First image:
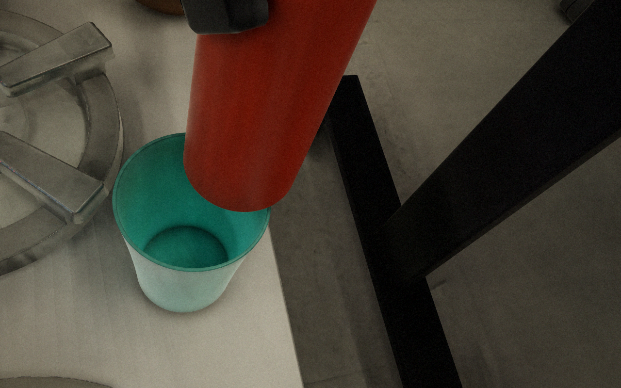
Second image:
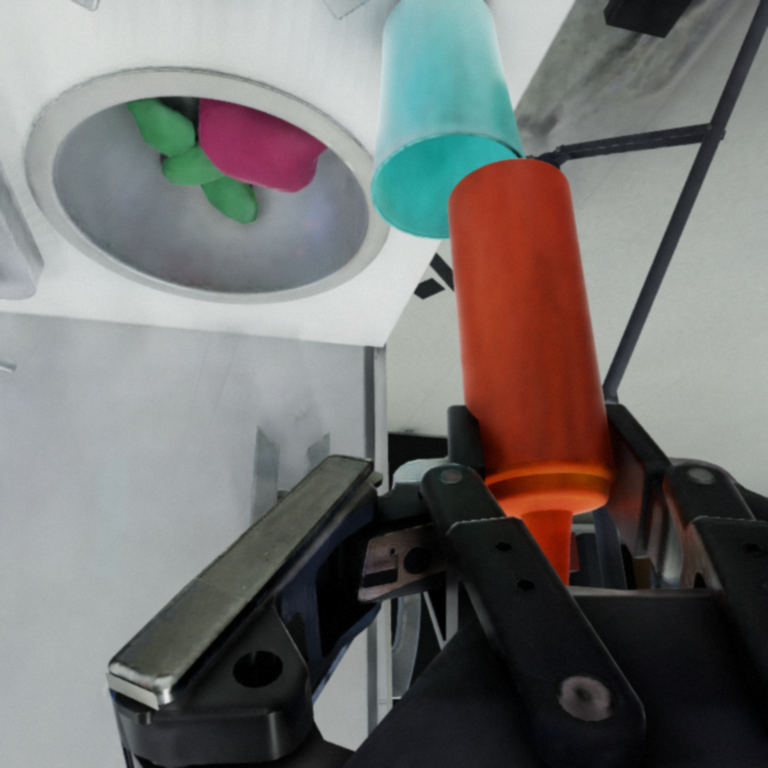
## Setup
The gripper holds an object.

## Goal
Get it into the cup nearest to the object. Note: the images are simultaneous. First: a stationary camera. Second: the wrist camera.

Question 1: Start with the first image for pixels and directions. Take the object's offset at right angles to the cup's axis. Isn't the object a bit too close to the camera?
No
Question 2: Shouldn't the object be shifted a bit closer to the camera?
Yes
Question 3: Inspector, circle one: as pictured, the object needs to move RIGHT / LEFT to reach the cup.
Left
